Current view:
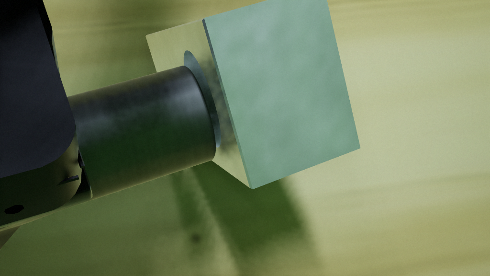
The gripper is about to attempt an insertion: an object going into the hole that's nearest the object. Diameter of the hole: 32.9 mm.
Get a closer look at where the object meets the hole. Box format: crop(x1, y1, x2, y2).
crop(50, 0, 290, 240)
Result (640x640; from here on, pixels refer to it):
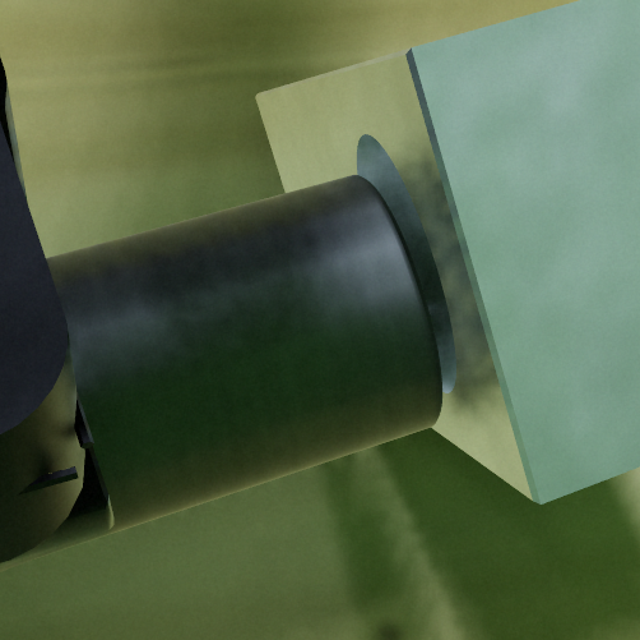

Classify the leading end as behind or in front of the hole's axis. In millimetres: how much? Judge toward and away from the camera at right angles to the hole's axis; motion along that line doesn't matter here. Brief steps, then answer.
Leading end at [394, 301], hole at [404, 265]
Gap along the axis ≈ 2.5 mm
Pushed straight in, it lands at [413, 295]
Its miss has a component of 0.5 px away from the viewer
Scale that way ≈ 1.67 px/mm
Offset = 0.5 / 1.67 = 0.3 mm
Answer: 0.3 mm behind

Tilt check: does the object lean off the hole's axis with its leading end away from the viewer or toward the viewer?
Away

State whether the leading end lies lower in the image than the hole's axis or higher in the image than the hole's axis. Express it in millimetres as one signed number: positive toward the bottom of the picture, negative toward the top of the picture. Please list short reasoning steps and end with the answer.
Leading end at [394, 301], hole at [404, 265]
Gap along the axis ≈ 2.5 mm
Pushed straight in, it lands at [413, 295]
Its miss has a component of 30.8 px toward the bottom of the picture
Scale that way ≈ 8.22 px/mm
Offset = 30.8 / 8.22 = 3.7 mm
Answer: 3.7

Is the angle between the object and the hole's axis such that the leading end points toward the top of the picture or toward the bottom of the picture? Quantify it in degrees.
1° down

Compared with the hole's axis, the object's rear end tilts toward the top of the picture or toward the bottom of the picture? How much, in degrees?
1° up

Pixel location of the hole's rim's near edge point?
[432, 254]

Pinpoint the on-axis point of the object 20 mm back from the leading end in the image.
[236, 349]

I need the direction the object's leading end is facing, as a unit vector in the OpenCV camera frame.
[0.91, -0.30, 0.29]

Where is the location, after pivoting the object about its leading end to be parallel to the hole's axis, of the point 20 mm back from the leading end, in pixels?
[236, 353]

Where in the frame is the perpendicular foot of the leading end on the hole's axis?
[385, 271]

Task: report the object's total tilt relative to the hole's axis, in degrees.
2
